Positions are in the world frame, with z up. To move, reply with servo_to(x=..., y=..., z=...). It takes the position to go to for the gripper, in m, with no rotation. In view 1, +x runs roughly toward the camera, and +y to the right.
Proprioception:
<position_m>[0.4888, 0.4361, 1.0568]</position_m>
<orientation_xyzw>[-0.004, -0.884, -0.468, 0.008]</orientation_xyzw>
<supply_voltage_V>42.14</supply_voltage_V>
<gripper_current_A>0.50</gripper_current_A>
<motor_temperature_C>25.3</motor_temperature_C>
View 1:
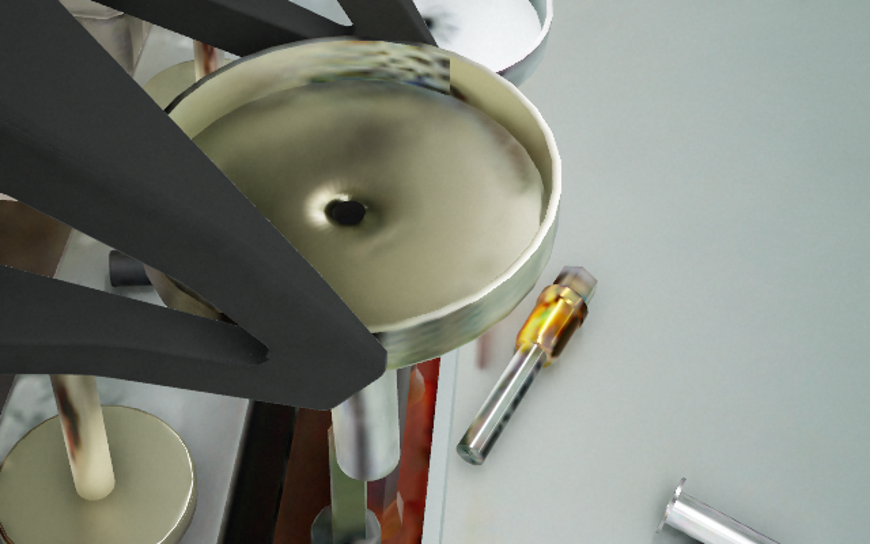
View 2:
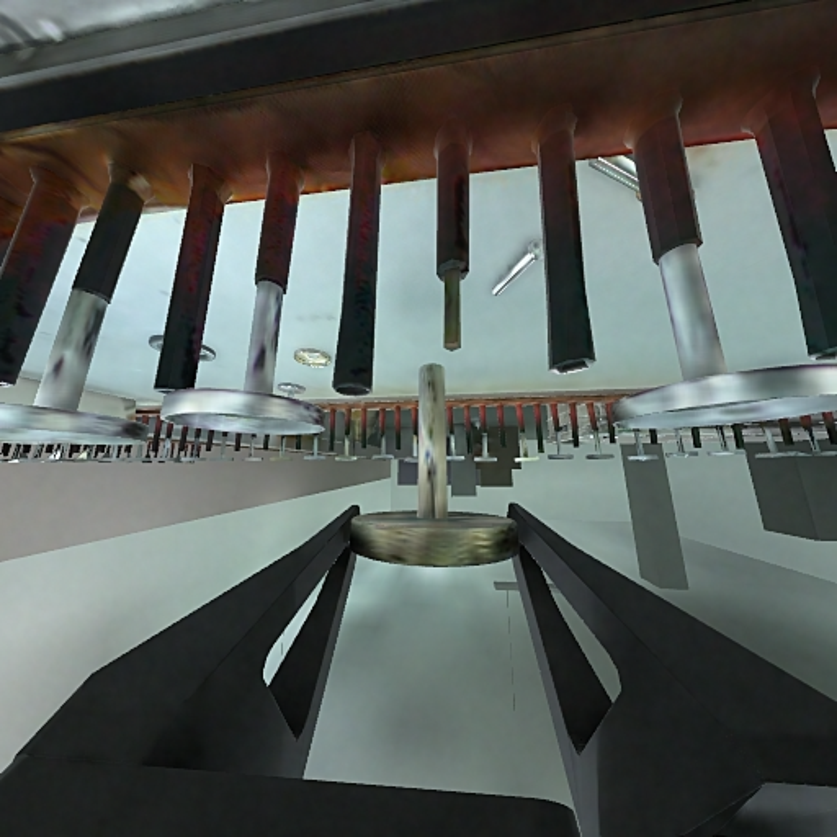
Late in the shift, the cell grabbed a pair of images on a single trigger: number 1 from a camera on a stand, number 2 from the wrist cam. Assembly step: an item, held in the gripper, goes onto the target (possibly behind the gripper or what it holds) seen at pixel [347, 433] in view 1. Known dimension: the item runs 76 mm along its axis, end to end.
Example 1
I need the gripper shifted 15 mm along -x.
servo_to(x=0.4738, y=0.4361, z=1.0568)
